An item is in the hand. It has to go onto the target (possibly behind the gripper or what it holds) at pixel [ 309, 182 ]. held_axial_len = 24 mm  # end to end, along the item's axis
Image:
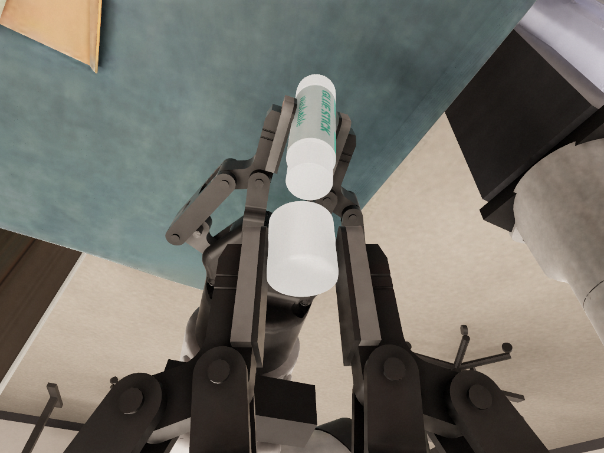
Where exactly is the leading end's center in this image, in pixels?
[301, 223]

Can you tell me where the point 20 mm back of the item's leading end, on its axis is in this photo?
[302, 268]

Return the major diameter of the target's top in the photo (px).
47 px

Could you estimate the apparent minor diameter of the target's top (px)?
37 px

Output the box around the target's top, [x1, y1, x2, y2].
[285, 163, 332, 200]

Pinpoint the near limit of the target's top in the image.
[310, 163]

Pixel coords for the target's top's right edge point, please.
[333, 184]

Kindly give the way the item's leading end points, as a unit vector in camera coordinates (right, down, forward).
[-0.02, -0.74, 0.67]

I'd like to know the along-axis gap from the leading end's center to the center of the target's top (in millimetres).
28 mm

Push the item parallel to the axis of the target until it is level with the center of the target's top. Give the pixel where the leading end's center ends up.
[305, 175]

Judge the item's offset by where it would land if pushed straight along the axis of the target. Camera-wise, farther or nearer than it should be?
Nearer

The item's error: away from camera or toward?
Toward the camera.

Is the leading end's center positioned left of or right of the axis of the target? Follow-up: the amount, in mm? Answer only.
Left, 2 mm

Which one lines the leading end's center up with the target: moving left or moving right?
Right

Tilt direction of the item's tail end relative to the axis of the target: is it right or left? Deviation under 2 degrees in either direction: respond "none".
Right

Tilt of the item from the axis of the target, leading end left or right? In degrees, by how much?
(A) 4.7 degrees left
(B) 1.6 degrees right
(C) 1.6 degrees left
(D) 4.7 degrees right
A
